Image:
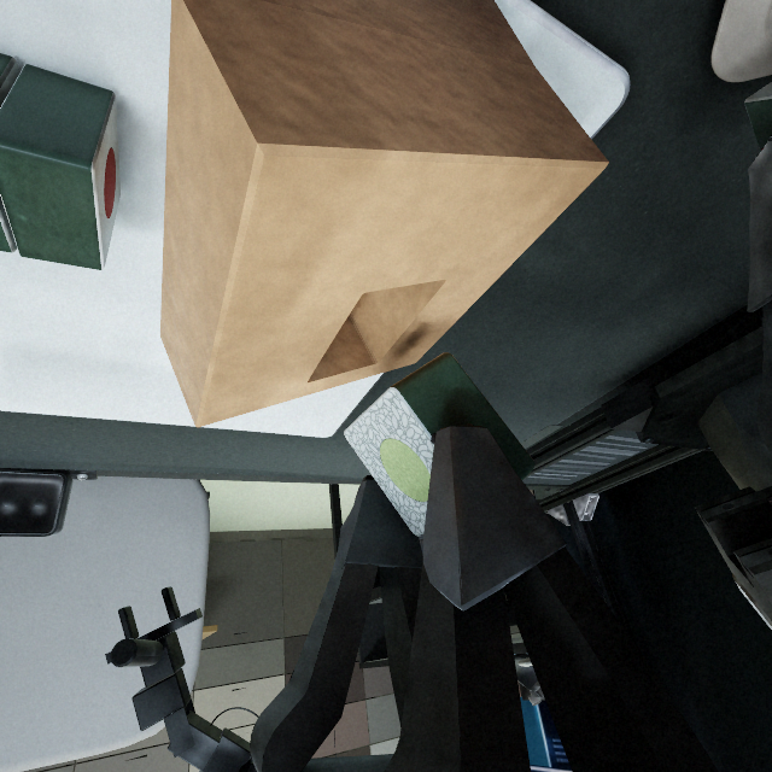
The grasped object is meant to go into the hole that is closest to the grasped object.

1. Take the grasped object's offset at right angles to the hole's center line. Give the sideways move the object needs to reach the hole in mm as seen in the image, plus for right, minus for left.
+2.6 mm
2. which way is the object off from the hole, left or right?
left
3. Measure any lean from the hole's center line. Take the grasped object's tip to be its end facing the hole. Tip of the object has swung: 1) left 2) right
1
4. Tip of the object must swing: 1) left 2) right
2
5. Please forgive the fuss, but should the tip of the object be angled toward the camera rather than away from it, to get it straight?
No
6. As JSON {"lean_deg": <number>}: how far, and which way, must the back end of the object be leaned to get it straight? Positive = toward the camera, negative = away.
{"lean_deg": 9}
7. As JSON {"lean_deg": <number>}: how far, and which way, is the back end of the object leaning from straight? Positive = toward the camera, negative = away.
{"lean_deg": -9}
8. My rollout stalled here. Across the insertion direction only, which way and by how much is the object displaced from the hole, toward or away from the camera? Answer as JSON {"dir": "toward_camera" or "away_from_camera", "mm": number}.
{"dir": "away_from_camera", "mm": 11.4}
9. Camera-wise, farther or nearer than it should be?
Farther
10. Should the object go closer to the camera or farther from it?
Closer
